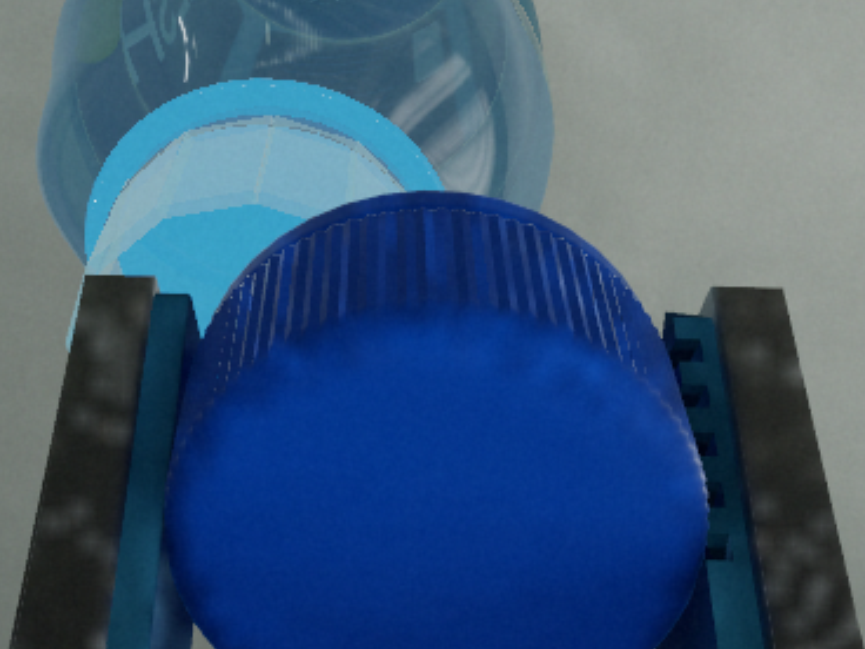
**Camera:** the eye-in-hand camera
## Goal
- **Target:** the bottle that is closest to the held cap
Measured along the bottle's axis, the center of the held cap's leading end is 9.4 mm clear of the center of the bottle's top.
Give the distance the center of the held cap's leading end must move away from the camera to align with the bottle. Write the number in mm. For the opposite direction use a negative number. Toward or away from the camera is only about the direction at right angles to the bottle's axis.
4.4

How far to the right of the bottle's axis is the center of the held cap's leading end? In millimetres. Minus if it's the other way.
16.6

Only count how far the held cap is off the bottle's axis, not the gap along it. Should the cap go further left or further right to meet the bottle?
left
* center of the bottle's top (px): (251, 356)
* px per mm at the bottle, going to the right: 10.3

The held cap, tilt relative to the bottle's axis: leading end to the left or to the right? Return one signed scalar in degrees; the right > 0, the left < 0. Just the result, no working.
-0.6
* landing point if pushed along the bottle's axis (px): (426, 332)
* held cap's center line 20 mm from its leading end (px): (434, 551)
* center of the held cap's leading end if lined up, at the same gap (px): (239, 415)
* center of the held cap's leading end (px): (427, 390)
